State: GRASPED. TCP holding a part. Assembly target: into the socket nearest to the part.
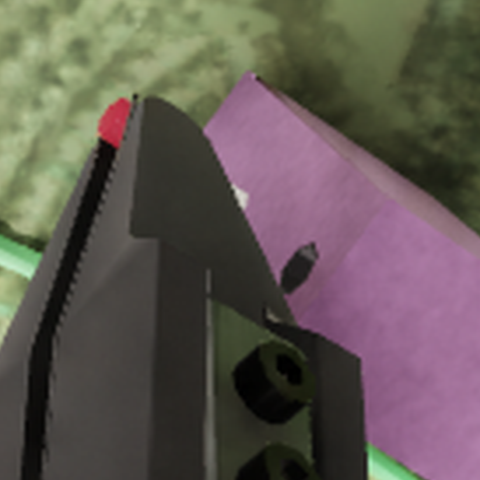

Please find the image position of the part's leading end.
(240, 207)

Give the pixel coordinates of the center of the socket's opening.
(298, 268)

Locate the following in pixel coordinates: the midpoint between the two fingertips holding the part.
(136, 108)

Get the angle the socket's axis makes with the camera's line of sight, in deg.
64.6°

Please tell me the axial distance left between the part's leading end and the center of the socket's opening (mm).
6.3 mm

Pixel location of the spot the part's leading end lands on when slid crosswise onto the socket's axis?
(245, 233)

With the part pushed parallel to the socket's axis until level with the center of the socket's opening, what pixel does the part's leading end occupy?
(292, 241)

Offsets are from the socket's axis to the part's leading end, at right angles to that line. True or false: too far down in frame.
False

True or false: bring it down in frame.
True

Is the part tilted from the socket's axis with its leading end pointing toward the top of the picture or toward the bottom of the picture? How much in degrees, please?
down, 0.7°

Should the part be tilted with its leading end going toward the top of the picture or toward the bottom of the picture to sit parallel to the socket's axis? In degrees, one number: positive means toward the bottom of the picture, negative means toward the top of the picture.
-0.7

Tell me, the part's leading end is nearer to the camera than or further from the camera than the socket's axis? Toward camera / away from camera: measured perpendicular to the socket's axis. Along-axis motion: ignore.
further

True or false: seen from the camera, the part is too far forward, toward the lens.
False

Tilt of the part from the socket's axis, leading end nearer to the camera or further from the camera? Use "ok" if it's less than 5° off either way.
ok

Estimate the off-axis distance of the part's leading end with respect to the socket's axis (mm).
4.5 mm
